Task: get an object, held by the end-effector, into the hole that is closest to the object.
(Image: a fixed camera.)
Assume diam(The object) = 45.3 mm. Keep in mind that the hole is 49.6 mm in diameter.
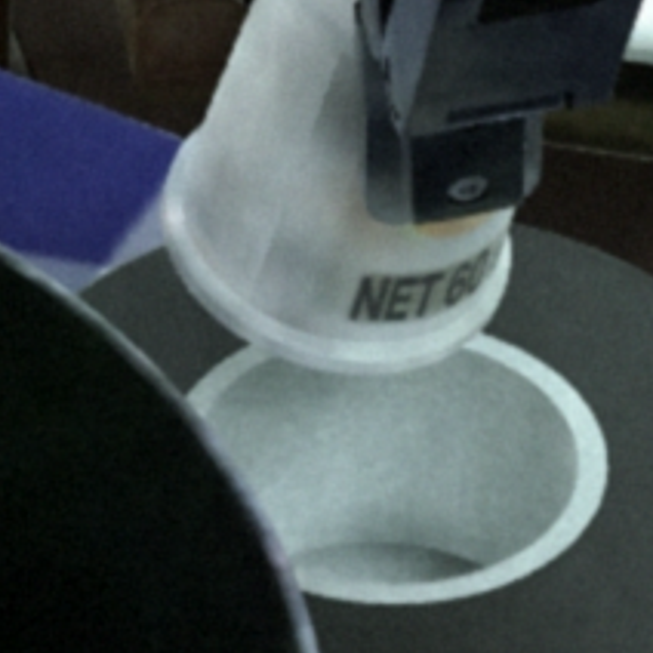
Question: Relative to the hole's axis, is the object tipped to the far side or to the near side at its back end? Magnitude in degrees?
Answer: 9° to the near side

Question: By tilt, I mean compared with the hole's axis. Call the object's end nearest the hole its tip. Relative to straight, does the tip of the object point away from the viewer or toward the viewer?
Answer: away

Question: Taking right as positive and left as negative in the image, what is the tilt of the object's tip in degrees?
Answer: -12°

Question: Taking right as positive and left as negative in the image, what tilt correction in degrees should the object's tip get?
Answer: 12°

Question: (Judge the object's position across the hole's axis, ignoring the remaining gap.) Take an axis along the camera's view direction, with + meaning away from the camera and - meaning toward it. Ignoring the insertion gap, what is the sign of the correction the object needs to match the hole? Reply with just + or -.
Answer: -
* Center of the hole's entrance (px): [387, 456]
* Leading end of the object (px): [333, 240]
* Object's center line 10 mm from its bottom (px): [351, 189]
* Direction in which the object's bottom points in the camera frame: [-0.23, 0.65, 0.73]
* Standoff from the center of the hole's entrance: 28.2 mm
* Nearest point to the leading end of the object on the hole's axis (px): [394, 287]
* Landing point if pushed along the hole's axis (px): [327, 409]
